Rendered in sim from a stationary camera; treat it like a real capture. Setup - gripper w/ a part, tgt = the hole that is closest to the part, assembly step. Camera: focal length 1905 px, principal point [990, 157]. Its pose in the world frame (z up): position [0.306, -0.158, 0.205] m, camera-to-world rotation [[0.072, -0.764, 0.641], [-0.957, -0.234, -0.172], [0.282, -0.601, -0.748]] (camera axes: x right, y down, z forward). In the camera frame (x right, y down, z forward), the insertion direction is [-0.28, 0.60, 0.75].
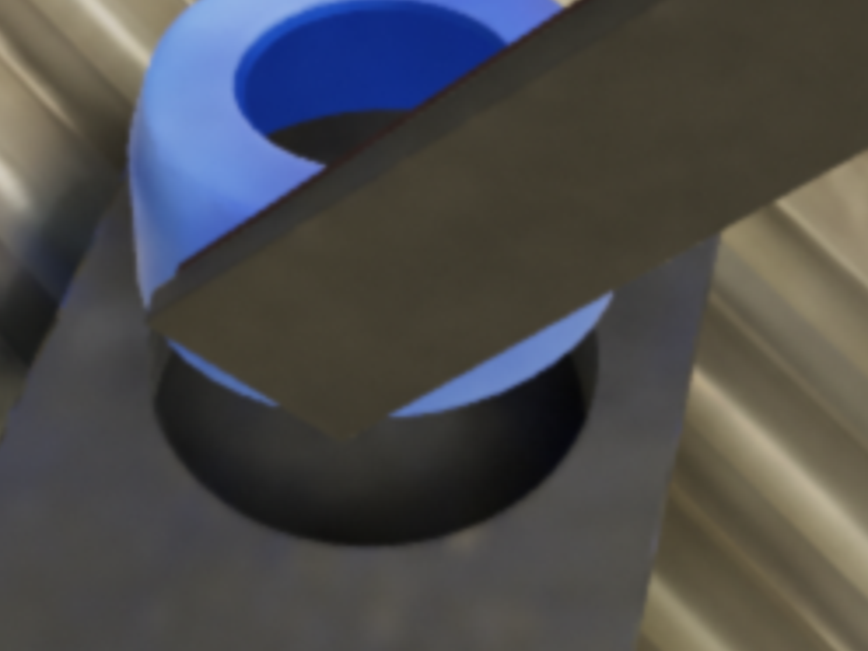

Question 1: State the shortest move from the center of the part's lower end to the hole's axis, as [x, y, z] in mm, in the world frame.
[1.2, 0.1, 0.0]
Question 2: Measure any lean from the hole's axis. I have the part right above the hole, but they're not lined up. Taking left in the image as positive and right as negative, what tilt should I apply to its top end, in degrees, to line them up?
-4.7°
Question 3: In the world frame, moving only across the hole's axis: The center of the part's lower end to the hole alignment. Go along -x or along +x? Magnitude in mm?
1.2 mm +x
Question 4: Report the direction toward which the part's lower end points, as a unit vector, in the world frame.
[-0.16, -0.12, -0.98]
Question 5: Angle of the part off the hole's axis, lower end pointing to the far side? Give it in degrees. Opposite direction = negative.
-10.6
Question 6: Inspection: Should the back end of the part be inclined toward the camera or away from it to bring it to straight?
The back end should be inclined 10.6° toward the camera.
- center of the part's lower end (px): [388, 246]
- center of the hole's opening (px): [381, 349]
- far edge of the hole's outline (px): [395, 177]
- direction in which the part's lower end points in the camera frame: [-0.18, 0.74, 0.65]
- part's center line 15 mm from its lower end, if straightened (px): [395, 151]
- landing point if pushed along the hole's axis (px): [379, 359]
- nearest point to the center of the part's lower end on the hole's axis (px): [390, 236]
